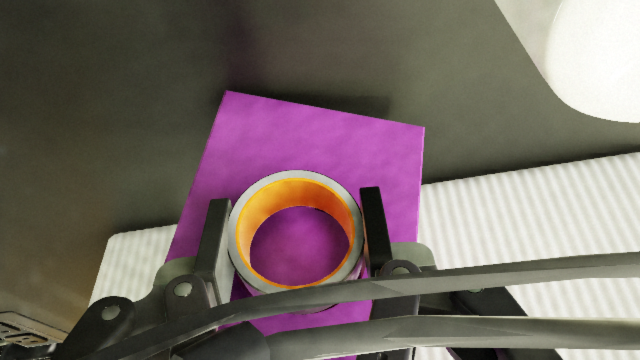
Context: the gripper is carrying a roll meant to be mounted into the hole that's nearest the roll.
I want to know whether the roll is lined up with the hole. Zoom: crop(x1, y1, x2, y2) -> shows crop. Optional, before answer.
crop(160, 60, 460, 360)
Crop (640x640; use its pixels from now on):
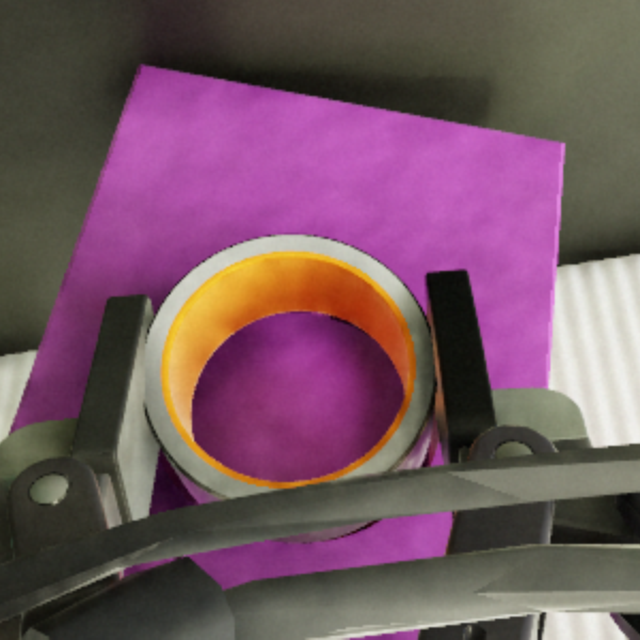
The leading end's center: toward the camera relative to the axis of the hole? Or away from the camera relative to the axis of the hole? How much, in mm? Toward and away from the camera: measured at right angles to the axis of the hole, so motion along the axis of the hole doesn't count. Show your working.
Leading end at x=298, y=410, hole at x=296, y=401
Gap along the axis ≈ 3.4 mm
Pushed straight in, it lands at x=297, y=417
Its miss has a component of 16.3 px toward the camera
Scale that way ≈ 5.16 px/mm
Offset = 16.3 / 5.16 = 3.2 mm
=> 3.2 mm toward
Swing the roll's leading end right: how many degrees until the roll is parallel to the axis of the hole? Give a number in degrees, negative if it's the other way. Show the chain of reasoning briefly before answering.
Leading end at x=298, y=410
20 mm back along its center line: x=294, y=370
If it were straight, that would be at x=306, y=357
The difference has a component of 10.1 px left
At about 6.29 px/mm, that's 10.1 / 6.29 = 1.6 mm
Its rear end leans asin(1.6 / 20) = 5° that way, so its leading end points right
=> -5
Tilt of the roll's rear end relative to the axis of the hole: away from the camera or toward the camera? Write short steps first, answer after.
If it were straight, the roll would be seen about 25° from end-on
It's seen about 18° from end-on
Its rear end leans 25 - 18 = 7° toward the camera, so its leading end points away from the camera
=> toward
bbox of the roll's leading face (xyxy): [164, 289, 432, 544]
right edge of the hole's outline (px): x=441, y=421
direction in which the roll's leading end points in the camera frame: [0.00, 0.44, 0.90]
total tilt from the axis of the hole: 8°
